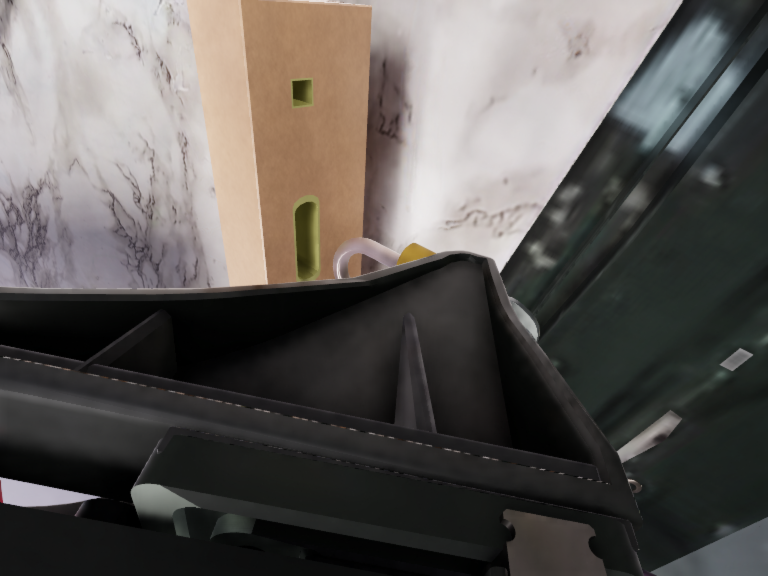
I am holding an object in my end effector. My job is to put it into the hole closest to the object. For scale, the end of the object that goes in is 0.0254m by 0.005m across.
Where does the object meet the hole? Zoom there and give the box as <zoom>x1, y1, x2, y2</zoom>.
<zoom>250, 150, 420, 320</zoom>
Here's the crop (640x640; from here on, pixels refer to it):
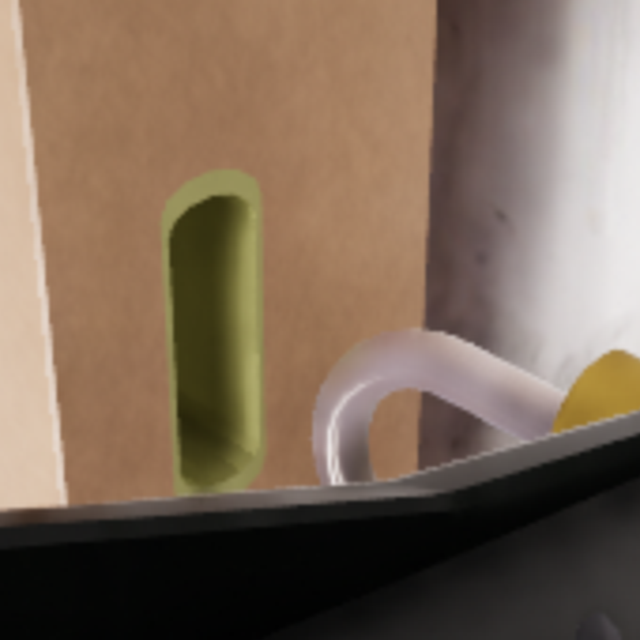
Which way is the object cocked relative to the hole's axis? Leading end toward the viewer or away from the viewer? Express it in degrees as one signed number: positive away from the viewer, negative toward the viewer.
-15
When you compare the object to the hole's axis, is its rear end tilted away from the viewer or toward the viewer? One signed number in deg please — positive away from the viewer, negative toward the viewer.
15
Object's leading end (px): (319, 405)
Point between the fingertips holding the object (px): (635, 591)
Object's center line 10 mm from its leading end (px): (410, 456)
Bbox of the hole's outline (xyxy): [168, 195, 259, 487]
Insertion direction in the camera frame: [-0.71, -0.42, 0.56]
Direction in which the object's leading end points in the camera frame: [-0.82, -0.46, 0.33]
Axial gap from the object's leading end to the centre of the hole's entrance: 15 mm
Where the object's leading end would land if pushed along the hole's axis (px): (218, 345)
